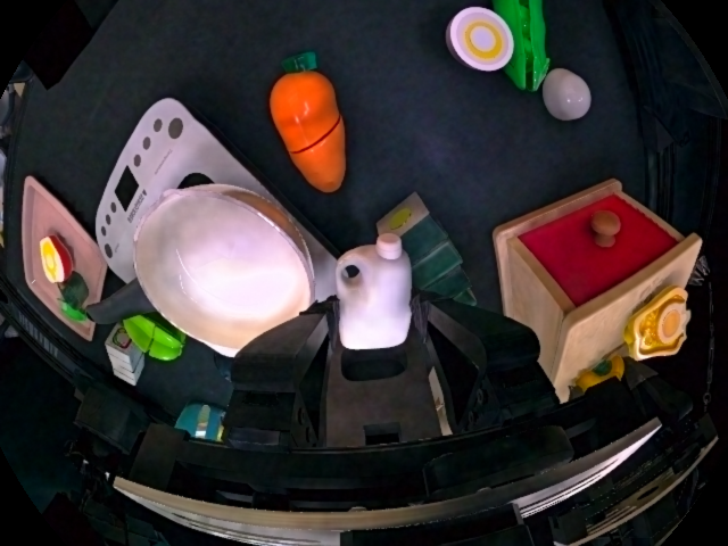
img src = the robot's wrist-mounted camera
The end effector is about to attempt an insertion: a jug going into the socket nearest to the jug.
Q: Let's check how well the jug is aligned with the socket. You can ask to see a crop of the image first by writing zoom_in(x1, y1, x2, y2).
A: zoom_in(250, 160, 470, 380)
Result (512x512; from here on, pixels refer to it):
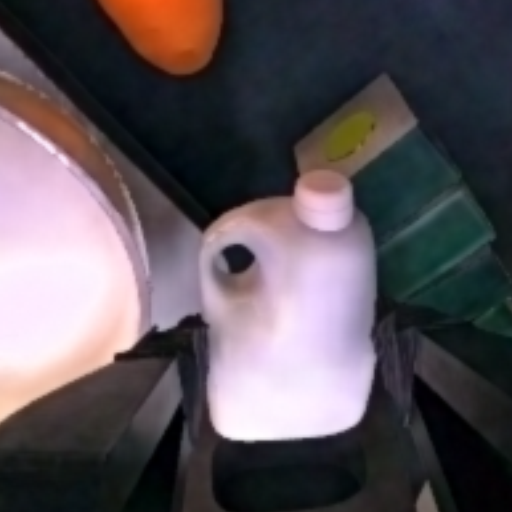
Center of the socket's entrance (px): (288, 467)
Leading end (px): (286, 401)
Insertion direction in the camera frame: [0.07, 0.79, 0.60]
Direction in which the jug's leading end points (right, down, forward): [0.00, 0.79, 0.61]
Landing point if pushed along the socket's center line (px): (290, 451)
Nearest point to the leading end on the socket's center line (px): (285, 418)
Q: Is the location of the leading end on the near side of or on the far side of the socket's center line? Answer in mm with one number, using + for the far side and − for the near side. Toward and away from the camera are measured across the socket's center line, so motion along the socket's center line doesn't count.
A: 5.9
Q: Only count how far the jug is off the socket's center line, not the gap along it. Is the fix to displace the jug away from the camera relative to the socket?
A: No
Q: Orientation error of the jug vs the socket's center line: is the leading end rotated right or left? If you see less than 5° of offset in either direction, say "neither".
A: neither
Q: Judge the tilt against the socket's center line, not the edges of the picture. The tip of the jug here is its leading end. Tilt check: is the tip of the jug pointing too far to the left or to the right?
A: left
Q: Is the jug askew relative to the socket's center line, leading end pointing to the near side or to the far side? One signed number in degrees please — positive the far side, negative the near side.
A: 0
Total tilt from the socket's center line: 4°
